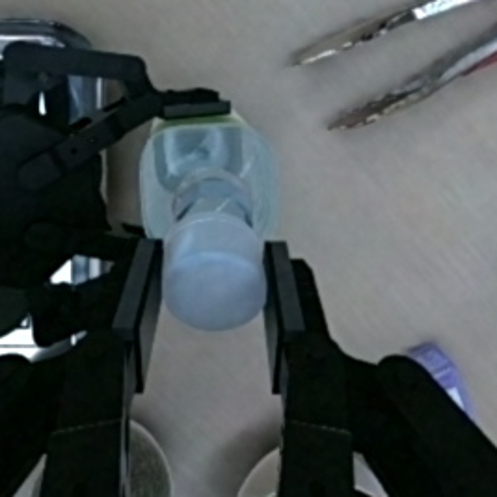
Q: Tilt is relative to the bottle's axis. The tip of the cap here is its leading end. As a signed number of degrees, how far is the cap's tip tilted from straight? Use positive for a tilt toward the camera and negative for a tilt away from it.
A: +17.1°

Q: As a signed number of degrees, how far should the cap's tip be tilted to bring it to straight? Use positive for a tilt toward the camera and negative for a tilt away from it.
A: -17.1°

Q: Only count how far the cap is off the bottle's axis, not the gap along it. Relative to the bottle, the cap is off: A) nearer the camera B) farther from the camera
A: B

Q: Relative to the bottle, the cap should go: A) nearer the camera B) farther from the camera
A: A
